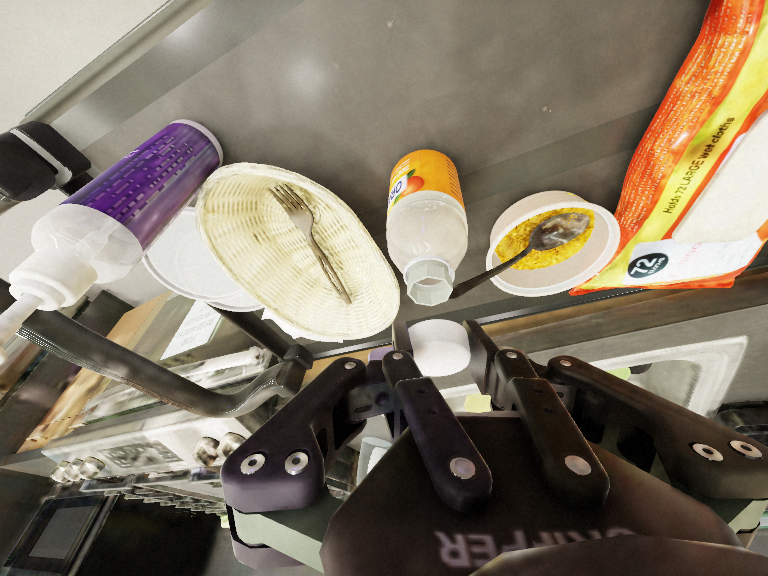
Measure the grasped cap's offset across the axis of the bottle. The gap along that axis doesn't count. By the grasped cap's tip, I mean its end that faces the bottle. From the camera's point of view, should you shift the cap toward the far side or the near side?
The far side
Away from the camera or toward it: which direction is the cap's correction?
Away from the camera.
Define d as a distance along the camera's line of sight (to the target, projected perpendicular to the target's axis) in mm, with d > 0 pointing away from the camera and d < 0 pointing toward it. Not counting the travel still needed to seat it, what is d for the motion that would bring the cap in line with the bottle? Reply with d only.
5.6
